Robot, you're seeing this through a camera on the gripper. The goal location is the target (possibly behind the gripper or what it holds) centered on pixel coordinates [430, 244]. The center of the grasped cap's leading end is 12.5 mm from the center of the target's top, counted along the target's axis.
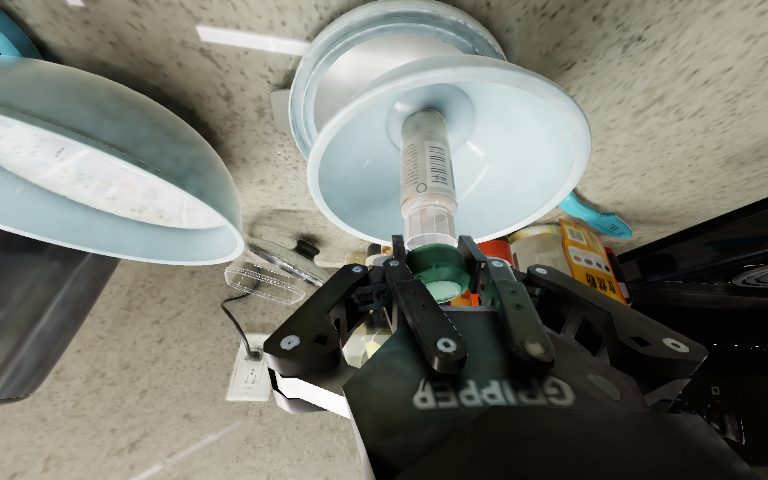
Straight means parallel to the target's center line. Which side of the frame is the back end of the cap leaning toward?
Right
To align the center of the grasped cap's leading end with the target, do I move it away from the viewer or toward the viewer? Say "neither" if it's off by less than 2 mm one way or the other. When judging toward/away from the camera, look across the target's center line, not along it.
neither
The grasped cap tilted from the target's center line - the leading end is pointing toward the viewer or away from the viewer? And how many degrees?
14.2° away
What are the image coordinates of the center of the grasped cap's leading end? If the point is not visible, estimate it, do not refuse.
(431, 261)
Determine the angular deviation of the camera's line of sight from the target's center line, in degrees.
65.2
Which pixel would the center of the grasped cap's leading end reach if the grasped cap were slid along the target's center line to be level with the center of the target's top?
(430, 244)
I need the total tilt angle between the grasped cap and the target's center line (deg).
16.2
